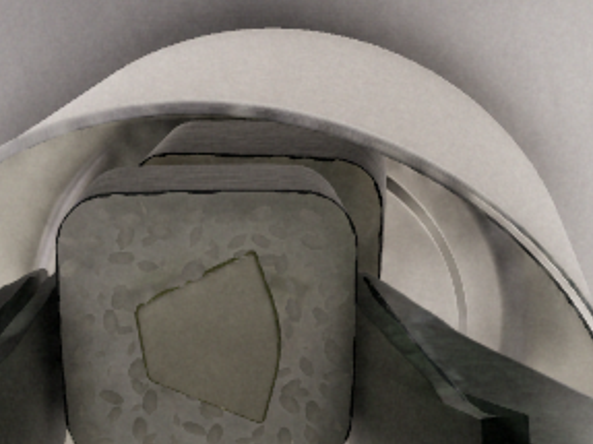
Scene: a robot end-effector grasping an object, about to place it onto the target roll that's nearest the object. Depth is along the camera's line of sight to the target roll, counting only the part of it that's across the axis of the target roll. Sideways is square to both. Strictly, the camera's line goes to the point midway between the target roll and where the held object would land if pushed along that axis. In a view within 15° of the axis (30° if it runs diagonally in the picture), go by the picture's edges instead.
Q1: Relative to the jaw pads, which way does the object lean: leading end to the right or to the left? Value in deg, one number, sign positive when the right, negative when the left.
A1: 1
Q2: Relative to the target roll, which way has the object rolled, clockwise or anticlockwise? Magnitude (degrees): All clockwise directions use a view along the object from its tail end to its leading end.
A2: Anticlockwise, 1°
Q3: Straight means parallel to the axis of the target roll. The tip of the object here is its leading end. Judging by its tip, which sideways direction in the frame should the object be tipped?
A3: Right
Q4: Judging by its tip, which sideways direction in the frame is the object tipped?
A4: Left
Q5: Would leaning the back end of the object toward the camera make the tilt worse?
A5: Yes
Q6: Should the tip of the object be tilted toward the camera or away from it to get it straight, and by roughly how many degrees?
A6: Toward the camera, 10°
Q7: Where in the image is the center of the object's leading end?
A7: x=209, y=290
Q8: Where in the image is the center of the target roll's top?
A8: x=248, y=279
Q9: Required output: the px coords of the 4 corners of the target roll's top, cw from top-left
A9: x=120, y=151, x=386, y=159, x=371, y=402, x=132, y=381
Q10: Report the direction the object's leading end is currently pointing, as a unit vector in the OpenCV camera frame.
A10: [0.06, -0.29, 0.96]
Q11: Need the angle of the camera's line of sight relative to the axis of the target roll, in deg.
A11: 24°
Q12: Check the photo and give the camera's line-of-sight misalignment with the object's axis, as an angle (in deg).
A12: 17°
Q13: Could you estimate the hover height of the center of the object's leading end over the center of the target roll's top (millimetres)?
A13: 6.4 mm
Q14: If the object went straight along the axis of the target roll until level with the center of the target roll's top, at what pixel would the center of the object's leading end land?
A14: x=216, y=275
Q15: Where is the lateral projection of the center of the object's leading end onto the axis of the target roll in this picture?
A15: x=242, y=294
